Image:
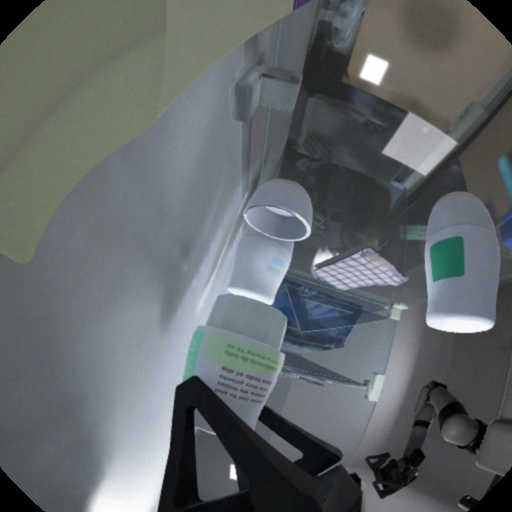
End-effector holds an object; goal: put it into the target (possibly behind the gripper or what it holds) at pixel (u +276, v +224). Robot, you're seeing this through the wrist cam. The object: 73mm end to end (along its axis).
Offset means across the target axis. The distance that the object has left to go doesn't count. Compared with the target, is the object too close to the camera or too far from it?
Too close
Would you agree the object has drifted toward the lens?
Yes
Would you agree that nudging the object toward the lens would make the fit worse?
Yes
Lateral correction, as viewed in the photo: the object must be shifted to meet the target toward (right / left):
Left
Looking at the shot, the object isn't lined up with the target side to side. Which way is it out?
Right
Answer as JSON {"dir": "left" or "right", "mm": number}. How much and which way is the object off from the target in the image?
{"dir": "right", "mm": 2.4}
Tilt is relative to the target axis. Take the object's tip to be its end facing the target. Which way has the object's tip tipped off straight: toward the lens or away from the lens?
Away from the lens, by 12°.
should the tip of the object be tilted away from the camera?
no
